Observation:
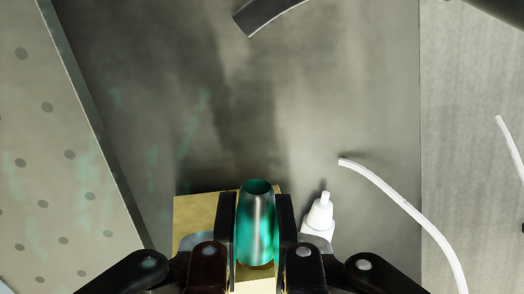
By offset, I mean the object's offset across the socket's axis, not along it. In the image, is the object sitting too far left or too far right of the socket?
Left
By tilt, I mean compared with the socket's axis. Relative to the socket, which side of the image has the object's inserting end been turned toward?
Left
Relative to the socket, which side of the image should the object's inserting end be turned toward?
Right
